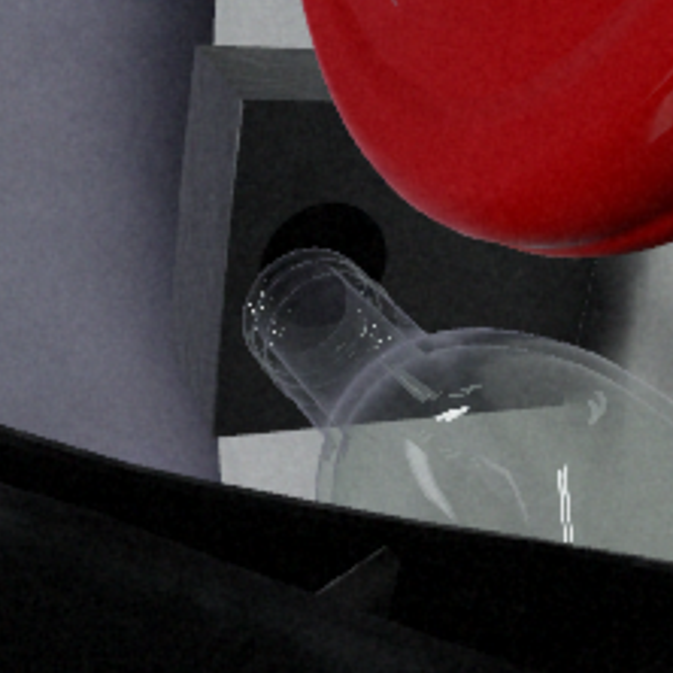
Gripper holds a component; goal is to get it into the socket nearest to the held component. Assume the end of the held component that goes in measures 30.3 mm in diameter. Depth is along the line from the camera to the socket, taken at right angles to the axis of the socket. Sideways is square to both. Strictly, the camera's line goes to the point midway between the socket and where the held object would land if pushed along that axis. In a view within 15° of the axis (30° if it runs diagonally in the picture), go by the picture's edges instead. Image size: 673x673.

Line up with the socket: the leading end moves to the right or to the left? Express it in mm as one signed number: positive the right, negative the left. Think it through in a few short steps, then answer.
Leading end at [301, 307], socket at [324, 266]
Gap along the axis ≈ 10.9 mm
Pushed straight in, it lands at [287, 286]
Its miss has a component of 42.0 px to the left
Scale that way ≈ 4.37 px/mm
Offset = 42.0 / 4.37 = 9.6 mm
Answer: +9.6
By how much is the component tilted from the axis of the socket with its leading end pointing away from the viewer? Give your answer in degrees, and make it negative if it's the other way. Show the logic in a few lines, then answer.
If it were straight, the component would be seen about 31° from end-on
It's seen about 35° from end-on
Its tail end leans 35 - 31 = 4° away from the viewer, so its leading end points toward the viewer
Answer: -4
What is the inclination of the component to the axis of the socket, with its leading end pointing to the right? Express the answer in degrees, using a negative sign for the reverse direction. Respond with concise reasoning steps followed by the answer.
Leading end at [301, 307]
50 mm back along its center line: [405, 417]
If it were straight, that would be at [379, 421]
The difference has a component of 23.6 px to the right
At about 5.29 px/mm, that's 23.6 / 5.29 = 4.5 mm
Its tail end leans asin(4.5 / 50) = 5° that way, so its leading end points to the left
Answer: -5
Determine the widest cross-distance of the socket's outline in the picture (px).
136 px
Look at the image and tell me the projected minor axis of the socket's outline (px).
115 px
